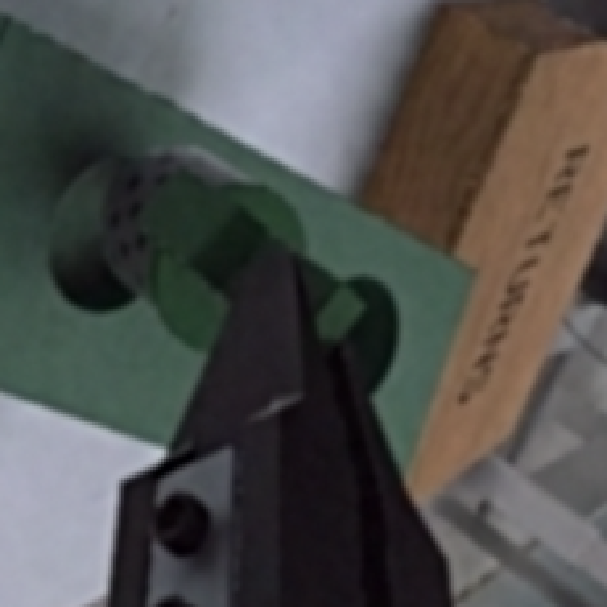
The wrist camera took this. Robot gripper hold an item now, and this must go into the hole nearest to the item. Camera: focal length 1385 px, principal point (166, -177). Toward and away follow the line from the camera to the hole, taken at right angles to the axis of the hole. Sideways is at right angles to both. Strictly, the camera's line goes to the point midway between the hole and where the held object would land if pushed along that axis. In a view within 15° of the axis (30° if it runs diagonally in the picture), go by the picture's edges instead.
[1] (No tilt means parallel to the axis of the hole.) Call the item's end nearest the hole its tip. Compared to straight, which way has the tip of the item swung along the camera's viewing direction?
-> Away from the camera

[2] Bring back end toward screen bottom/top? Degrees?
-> Toward screen top, 7.9°

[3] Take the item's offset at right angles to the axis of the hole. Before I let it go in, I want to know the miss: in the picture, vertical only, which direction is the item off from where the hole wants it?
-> Up

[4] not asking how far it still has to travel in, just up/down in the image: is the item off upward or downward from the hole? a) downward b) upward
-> b
